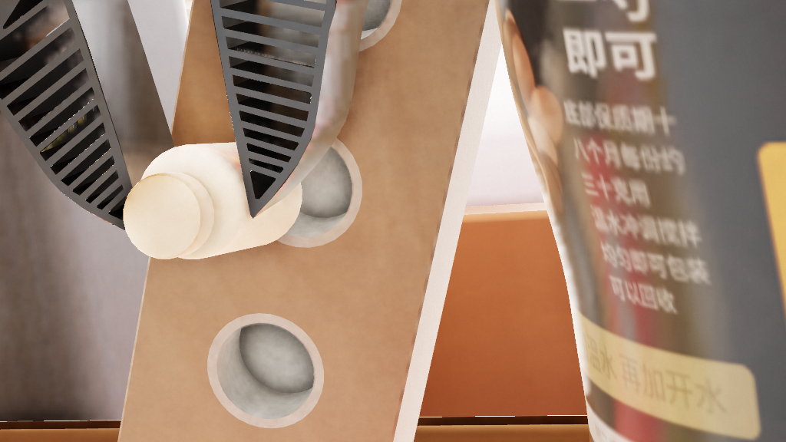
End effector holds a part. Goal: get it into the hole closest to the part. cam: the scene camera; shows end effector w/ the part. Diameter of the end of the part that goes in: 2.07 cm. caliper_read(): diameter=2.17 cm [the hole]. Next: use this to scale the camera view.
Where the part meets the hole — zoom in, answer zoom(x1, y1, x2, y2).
zoom(40, 30, 380, 370)
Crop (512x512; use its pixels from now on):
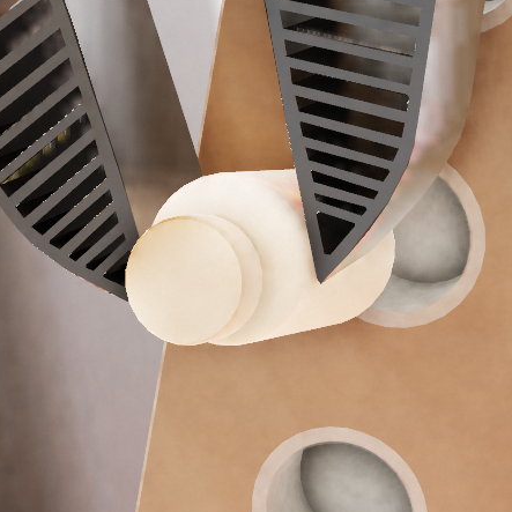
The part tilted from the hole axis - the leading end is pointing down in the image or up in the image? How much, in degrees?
Down, 11°
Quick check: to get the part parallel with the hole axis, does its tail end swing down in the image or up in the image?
Down
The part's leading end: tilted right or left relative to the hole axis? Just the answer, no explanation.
Right
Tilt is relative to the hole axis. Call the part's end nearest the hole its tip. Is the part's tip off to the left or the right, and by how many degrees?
The right, 2°
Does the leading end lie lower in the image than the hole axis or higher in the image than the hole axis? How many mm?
Higher, 1.8 mm
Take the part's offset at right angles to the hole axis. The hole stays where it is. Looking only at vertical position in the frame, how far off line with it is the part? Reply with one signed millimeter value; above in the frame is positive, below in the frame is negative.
+1.8 mm
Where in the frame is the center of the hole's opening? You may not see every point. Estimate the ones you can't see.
(393, 235)
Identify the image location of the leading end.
(323, 246)
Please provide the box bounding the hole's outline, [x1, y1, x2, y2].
[316, 157, 470, 312]
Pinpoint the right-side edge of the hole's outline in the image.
(471, 239)
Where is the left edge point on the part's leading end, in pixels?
(250, 242)
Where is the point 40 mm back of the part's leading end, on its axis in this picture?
(215, 263)
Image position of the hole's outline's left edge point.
(315, 231)
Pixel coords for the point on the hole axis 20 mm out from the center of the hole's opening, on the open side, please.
(352, 272)
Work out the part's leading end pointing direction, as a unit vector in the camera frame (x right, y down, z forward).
[0.25, -0.06, 0.97]
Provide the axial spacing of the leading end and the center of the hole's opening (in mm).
14.8 mm
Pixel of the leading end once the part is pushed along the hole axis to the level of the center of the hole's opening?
(354, 220)
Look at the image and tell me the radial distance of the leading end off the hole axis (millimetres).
5.7 mm
